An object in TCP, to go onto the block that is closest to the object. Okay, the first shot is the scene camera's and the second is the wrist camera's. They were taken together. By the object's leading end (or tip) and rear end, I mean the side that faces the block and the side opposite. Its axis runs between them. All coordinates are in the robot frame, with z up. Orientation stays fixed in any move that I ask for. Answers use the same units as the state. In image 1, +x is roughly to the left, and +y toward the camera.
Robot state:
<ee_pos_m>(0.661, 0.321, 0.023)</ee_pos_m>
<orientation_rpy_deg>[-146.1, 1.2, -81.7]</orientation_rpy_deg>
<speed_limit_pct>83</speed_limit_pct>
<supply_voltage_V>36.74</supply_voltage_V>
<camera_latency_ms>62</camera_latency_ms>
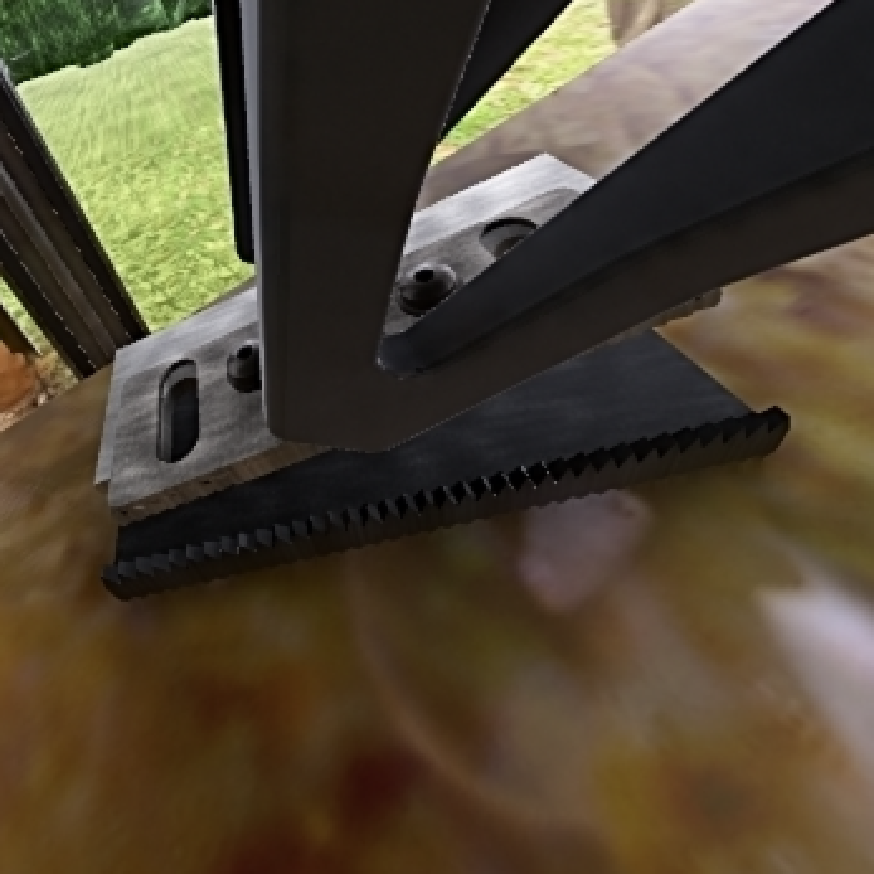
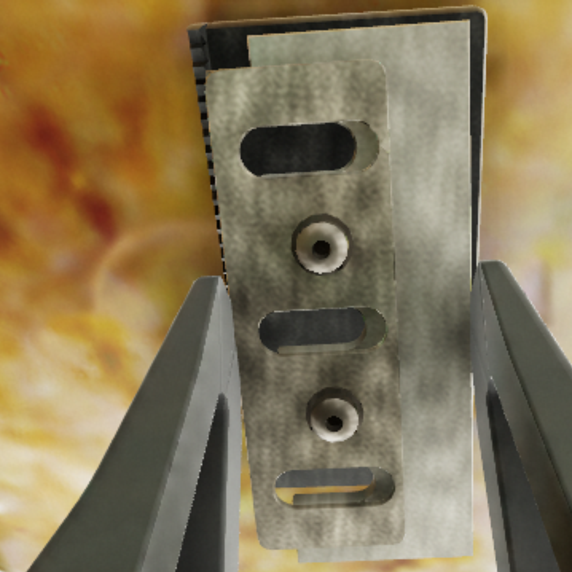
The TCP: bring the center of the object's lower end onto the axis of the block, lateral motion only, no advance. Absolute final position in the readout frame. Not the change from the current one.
(0.659, 0.321, 0.023)
